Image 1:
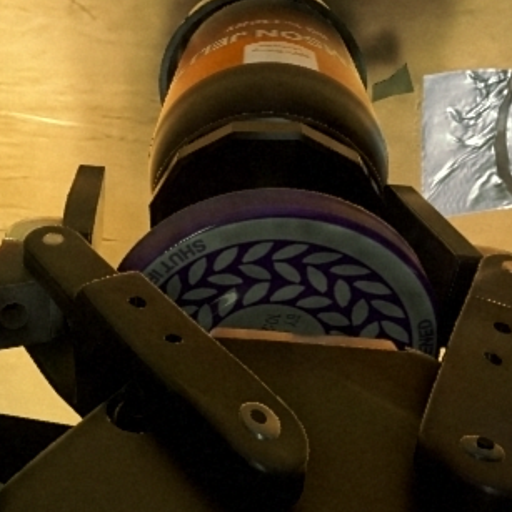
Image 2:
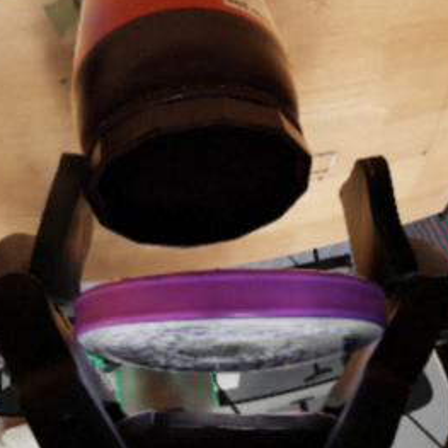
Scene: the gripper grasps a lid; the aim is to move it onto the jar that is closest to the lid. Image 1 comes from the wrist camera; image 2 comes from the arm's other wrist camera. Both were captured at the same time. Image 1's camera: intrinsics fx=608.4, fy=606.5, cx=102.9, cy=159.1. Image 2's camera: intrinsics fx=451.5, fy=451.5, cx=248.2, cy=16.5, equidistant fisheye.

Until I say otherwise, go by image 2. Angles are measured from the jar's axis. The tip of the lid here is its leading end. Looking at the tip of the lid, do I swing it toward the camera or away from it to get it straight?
Away
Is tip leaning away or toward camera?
toward
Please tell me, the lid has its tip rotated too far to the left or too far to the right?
Too far to the right.
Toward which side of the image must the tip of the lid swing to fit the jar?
Left
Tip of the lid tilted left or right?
Right
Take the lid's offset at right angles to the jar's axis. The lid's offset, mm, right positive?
0.7 mm
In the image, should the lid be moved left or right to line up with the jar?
Left
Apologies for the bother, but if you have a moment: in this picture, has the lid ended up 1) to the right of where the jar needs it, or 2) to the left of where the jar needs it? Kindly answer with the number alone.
1
